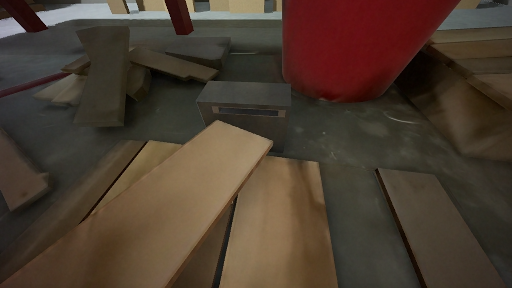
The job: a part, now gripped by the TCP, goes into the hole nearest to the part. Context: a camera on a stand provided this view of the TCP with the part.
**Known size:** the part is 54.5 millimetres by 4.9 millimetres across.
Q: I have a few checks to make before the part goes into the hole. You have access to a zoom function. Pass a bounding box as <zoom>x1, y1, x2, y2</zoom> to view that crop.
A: <zoom>70, 38, 320, 288</zoom>
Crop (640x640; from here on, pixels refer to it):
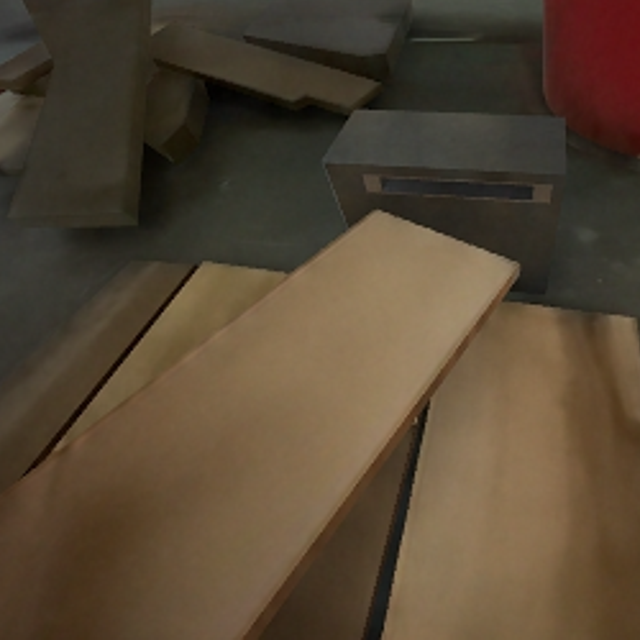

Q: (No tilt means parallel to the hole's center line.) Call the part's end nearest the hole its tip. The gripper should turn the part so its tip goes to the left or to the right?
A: So the tip goes to the left.

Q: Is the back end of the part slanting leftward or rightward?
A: It slants leftward.

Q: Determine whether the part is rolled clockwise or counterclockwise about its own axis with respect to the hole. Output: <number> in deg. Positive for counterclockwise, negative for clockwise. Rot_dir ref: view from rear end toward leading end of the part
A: -1

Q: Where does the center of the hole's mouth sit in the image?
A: x=455, y=188

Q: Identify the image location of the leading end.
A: x=443, y=239

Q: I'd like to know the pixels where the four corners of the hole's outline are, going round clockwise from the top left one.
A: x=379, y=177, x=534, y=185, x=532, y=200, x=382, y=191

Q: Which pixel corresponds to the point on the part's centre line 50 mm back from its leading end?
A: x=330, y=351

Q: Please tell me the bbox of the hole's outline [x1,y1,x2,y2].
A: [379, 177, 534, 200]

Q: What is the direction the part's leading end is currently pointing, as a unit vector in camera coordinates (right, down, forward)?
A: [0.50, -0.60, 0.63]

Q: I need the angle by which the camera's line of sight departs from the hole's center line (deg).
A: 39°

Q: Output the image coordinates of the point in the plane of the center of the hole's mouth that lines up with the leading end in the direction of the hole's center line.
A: x=456, y=189
